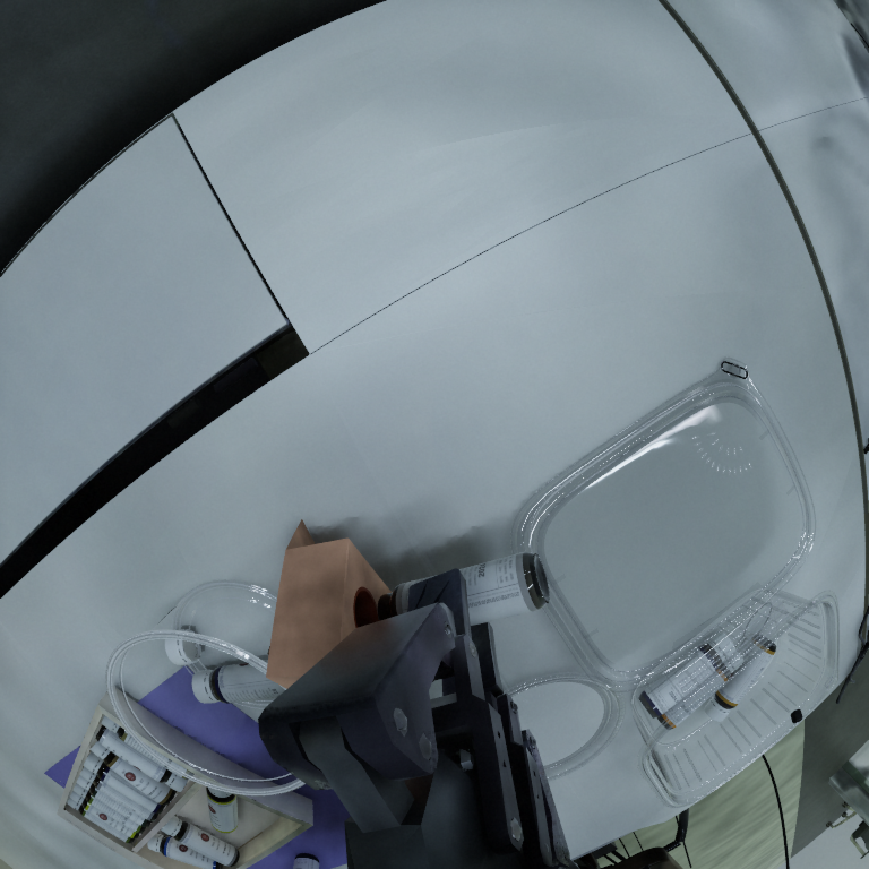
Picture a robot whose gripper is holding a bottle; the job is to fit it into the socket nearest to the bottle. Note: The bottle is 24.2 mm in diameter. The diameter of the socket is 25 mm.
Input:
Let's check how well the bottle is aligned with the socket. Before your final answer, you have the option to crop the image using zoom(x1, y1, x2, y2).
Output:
zoom(320, 520, 580, 780)
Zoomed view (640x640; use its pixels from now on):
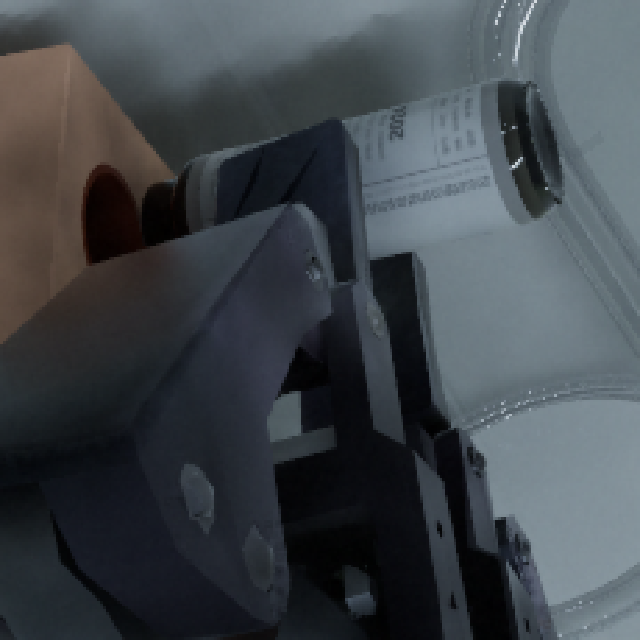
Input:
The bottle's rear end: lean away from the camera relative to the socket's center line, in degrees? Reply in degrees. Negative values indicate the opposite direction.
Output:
-11
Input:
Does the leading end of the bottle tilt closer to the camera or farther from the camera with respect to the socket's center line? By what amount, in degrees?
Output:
Farther, 11°
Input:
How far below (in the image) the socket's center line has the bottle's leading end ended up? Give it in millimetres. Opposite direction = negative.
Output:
-0.9
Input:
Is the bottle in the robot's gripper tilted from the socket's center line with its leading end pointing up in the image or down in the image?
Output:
Down
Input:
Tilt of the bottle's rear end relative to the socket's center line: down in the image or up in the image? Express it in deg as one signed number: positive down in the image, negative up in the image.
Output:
-2
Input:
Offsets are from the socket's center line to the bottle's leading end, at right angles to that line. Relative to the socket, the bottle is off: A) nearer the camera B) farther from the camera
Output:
B
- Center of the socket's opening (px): (116, 243)
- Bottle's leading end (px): (168, 230)
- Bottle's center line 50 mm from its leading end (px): (429, 172)
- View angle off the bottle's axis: 60°
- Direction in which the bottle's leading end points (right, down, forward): [-0.89, 0.34, 0.31]
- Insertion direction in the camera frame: [-0.96, 0.25, 0.16]
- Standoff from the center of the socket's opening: 5.0 mm
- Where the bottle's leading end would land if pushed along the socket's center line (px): (143, 234)
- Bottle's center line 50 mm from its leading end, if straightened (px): (441, 179)
